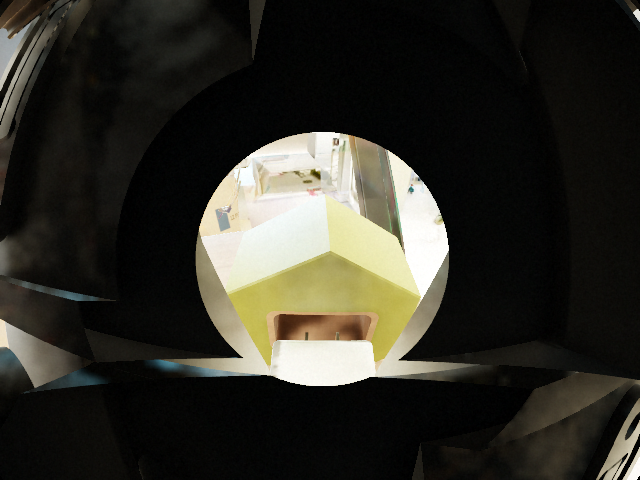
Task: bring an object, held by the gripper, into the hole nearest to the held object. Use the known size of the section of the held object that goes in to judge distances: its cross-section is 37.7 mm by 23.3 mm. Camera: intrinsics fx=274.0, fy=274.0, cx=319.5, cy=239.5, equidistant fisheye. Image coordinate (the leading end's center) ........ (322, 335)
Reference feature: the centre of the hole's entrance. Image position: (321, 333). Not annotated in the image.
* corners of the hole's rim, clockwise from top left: (272, 313), (373, 314), (362, 348), (276, 347)
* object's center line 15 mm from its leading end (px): (322, 367)
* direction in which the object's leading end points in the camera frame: [-0.01, -0.63, 0.78]
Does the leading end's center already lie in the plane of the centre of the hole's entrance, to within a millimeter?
yes
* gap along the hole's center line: 0.9 mm
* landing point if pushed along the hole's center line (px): (322, 333)
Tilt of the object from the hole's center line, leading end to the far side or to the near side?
near side
